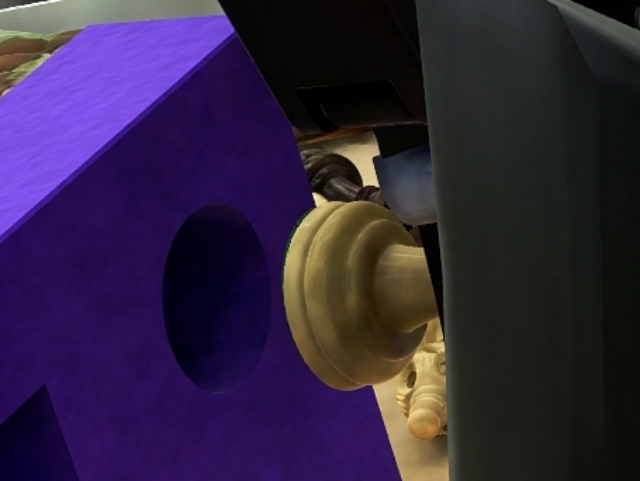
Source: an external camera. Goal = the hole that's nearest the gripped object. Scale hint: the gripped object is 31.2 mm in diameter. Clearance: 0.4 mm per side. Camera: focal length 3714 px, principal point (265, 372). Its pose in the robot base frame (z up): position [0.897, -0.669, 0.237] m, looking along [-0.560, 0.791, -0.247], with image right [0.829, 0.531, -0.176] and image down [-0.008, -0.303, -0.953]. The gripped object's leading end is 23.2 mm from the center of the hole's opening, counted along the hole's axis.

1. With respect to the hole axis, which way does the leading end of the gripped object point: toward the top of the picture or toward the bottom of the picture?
down
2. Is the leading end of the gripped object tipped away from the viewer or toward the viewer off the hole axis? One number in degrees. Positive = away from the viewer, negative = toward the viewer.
+1
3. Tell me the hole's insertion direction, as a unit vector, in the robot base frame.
[-1.00, 0.00, 0.00]
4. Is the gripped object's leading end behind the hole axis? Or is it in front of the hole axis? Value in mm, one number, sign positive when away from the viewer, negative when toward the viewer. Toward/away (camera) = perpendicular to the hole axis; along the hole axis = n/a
0.0
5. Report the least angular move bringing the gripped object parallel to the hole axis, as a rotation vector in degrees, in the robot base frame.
[0, 5, 0]
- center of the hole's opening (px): (218, 298)
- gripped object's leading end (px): (334, 296)
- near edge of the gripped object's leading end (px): (280, 297)
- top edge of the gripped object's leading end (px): (325, 201)
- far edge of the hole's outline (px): (271, 296)
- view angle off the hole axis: 55 deg
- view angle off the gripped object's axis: 56 deg
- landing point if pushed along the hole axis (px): (218, 299)
